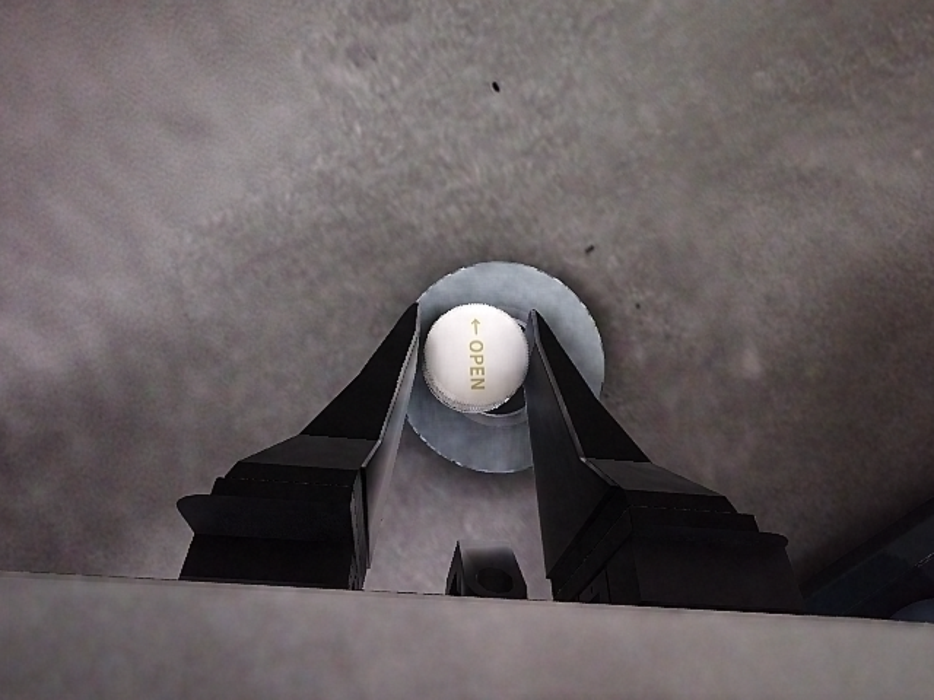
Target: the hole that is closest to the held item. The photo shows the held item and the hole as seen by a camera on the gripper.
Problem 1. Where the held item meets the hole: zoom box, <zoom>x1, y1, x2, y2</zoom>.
<zoom>320, 230, 600, 510</zoom>
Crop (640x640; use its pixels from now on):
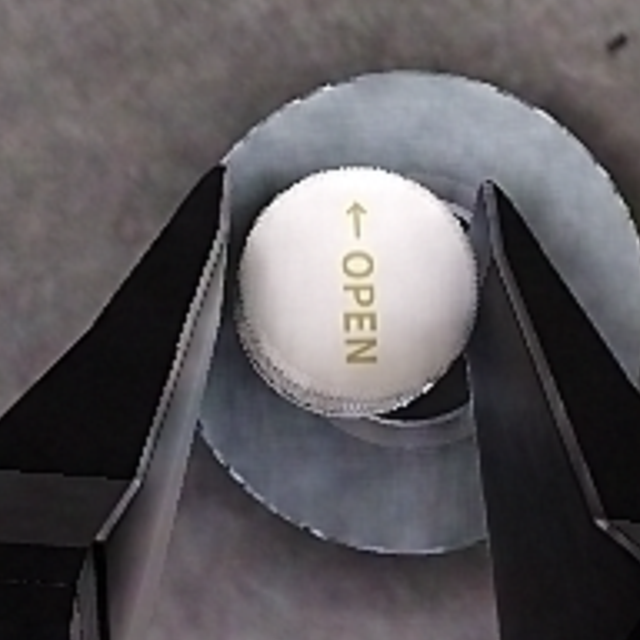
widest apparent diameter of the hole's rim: 231 px
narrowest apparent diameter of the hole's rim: 228 px

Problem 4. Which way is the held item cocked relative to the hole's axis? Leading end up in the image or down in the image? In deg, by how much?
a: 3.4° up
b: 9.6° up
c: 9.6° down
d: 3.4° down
c

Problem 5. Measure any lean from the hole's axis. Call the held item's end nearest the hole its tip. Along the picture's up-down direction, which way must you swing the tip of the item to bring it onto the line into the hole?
Upward
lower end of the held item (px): (347, 305)
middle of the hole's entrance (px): (410, 310)
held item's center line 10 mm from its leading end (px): (356, 290)

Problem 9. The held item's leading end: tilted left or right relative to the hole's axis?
left

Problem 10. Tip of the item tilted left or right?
Left
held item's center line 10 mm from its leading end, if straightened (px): (349, 303)

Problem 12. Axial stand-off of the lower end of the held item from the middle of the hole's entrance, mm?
Unclear from nearly end-on: probably 0 to 10 mm. A look from the side would help.
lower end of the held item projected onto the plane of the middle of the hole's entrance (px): (347, 306)
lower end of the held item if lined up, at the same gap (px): (413, 309)
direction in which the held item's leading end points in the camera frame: [-0.10, 0.22, 0.97]
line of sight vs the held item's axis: 12.9°
